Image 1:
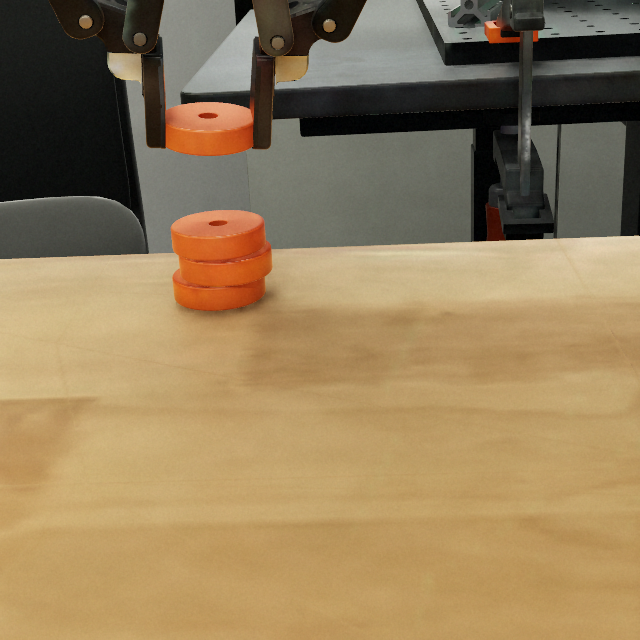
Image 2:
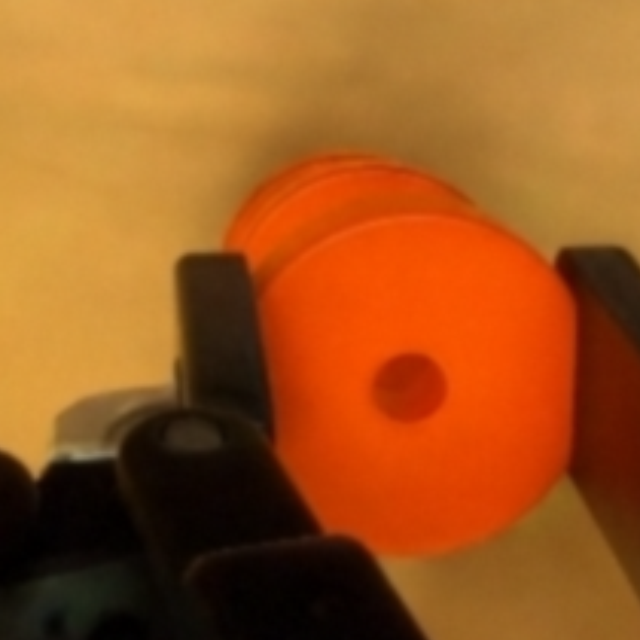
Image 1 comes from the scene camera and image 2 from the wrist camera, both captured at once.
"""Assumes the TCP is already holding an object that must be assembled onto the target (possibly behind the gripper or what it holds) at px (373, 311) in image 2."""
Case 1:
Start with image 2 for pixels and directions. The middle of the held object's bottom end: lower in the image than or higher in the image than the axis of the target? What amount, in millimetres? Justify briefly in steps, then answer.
Leading end at [396, 359], target at [373, 311]
Gap along the axis ≈ 32.2 mm
Pushed straight on, it lands at [370, 308]
Its miss has a component of 3.0 px up in the image
Scale that way ≈ 7.81 px/mm
Offset = 3.0 / 7.81 = 0.4 mm
Answer: 0.4 mm higher

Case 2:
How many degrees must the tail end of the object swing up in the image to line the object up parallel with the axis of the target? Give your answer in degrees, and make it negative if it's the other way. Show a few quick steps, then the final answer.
Leading end at [396, 359]
10 mm back along its center line: [412, 389]
If it were straight, that would be at [406, 379]
The difference has a component of 10.5 px down in the image
At about 9.75 px/mm, that's 10.5 / 9.75 = 1.1 mm
Its tail end leans asin(1.1 / 10) = 6° that way, so its leading end points up in the image
Answer: 6

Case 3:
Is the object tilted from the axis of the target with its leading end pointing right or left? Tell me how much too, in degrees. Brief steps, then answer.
Leading end at [396, 359]
10 mm back along its center line: [412, 389]
If it were straight, that would be at [406, 379]
The difference has a component of 6.6 px right
At about 10.04 px/mm, that's 6.6 / 10.04 = 0.7 mm
Its tail end leans asin(0.7 / 10) = 4° that way, so its leading end points left
Answer: 4 deg left

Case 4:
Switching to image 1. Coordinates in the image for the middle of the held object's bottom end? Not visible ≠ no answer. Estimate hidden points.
[209, 141]

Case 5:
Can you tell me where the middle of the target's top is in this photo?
[217, 222]

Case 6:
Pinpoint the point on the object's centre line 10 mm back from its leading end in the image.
[208, 116]

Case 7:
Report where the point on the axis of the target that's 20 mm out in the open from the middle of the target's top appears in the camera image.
[213, 173]

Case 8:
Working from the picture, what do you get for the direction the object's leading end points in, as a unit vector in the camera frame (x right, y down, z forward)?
[-0.03, 0.88, 0.47]

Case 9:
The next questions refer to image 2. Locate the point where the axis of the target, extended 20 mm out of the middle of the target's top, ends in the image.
[388, 341]

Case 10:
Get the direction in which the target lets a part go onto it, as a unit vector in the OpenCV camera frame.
[0.06, -0.13, 0.99]

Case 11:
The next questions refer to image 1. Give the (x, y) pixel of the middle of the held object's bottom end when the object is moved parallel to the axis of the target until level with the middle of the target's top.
[216, 222]
